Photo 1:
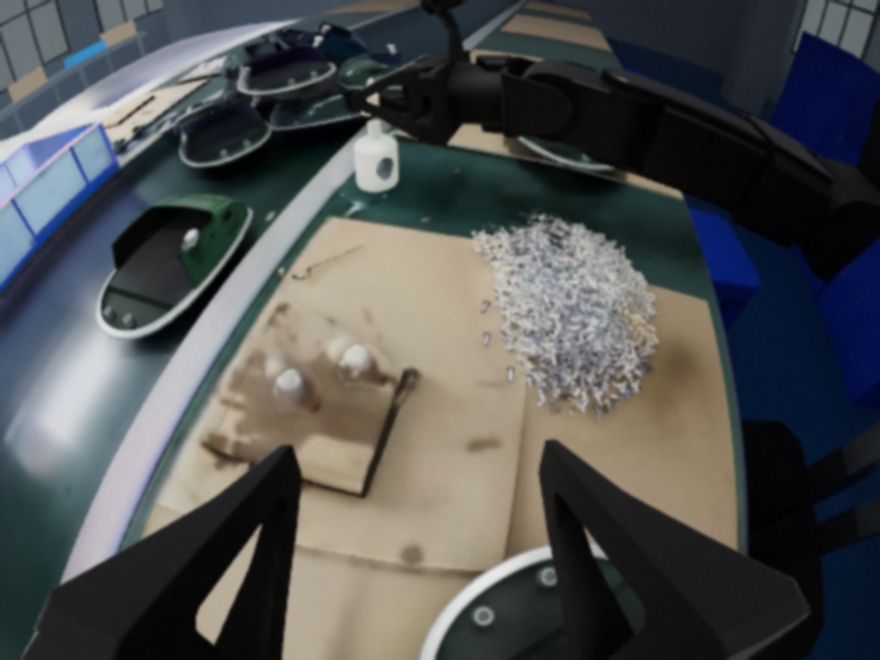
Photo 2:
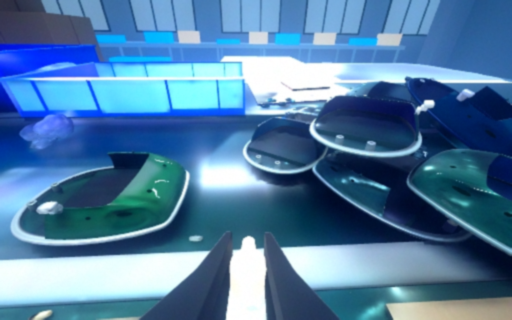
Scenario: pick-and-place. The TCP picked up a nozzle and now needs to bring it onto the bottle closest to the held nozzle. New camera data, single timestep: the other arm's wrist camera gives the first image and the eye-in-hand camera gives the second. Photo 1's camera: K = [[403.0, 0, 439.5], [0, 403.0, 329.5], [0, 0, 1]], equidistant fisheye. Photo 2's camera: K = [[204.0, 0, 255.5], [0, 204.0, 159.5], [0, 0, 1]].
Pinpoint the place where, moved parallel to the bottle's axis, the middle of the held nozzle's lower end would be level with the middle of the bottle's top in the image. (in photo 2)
(248, 295)
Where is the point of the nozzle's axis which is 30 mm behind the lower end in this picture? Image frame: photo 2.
(246, 248)
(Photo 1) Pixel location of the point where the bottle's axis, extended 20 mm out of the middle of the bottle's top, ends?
(372, 104)
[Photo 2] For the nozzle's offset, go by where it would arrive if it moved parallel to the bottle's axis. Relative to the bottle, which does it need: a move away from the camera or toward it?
toward
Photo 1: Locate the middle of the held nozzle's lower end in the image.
(370, 112)
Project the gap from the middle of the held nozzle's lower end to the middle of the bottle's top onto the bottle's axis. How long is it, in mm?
11.7 mm
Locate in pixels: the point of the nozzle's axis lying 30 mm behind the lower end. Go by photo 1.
(369, 84)
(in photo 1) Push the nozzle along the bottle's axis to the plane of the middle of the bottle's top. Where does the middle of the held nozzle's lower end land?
(371, 123)
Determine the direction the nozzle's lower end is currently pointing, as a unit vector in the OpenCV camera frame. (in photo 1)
[-0.06, 0.59, 0.80]
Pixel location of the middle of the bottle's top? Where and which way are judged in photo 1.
(373, 122)
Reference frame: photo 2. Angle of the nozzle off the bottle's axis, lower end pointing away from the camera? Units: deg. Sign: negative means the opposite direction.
3
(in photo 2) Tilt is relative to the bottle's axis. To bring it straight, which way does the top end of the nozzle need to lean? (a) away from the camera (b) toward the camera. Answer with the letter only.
a
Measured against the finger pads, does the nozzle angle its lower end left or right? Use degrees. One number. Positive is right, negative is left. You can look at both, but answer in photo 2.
1
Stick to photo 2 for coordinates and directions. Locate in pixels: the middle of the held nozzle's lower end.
(247, 283)
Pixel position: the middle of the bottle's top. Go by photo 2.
(251, 300)
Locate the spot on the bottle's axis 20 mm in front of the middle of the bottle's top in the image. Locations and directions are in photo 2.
(251, 278)
